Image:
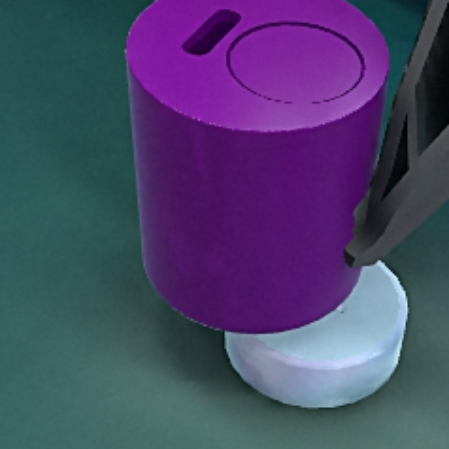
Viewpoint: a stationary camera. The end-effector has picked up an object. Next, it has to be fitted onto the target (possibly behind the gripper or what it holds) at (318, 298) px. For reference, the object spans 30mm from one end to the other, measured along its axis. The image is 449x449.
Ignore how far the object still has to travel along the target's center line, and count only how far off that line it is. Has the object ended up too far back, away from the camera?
Yes
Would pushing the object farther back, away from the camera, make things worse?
Yes
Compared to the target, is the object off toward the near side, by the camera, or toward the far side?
Toward the far side, 4 mm.
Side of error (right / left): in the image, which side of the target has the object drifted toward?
Left
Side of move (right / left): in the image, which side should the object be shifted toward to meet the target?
Right
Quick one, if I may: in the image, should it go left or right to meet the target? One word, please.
right
